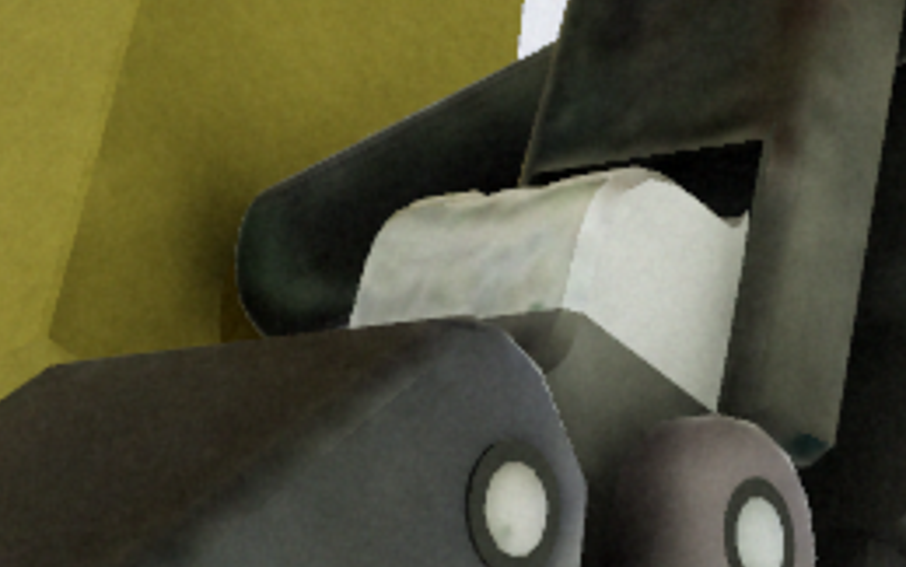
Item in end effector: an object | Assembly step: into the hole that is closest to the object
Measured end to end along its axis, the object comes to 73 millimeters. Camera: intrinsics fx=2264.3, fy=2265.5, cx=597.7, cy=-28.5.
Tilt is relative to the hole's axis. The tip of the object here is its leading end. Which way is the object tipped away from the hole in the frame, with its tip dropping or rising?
dropping
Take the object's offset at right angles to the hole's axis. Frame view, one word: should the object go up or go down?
down
